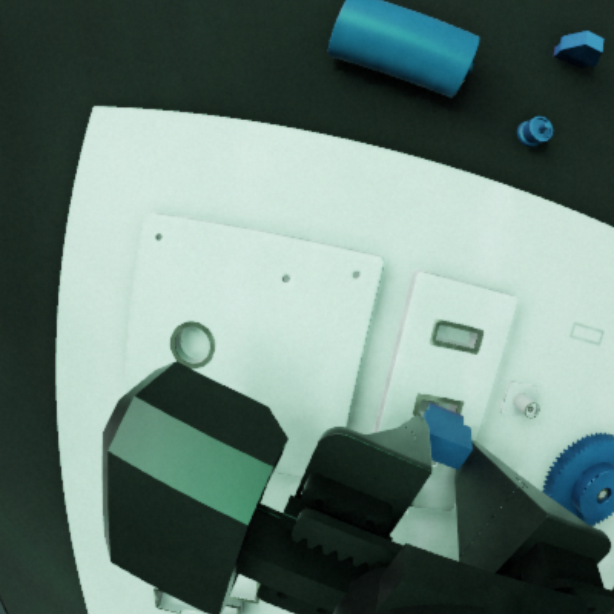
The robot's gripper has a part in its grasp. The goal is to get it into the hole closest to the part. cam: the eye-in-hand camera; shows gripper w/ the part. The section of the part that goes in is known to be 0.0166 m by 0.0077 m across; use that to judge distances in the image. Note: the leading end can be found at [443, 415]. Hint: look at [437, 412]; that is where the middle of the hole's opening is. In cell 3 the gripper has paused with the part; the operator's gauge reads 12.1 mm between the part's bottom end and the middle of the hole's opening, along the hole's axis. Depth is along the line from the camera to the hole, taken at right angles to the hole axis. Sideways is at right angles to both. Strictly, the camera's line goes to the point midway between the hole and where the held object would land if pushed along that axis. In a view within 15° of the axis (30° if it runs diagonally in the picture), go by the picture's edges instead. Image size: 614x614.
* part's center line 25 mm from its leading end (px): [442, 448]
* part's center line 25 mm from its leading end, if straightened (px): [458, 439]
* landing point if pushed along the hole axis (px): [437, 406]
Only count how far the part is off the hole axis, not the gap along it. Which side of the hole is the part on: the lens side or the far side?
the lens side
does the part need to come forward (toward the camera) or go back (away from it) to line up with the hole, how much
back, 3 mm
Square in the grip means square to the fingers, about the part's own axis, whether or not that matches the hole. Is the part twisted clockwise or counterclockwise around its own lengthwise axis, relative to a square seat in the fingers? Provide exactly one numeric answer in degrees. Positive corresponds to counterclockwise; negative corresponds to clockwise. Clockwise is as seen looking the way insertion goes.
3
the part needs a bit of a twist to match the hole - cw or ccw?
ccw
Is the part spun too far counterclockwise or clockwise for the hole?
Clockwise
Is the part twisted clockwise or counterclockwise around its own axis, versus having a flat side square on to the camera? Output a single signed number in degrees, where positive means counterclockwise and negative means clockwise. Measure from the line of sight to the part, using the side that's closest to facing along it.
-24
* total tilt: 17 deg
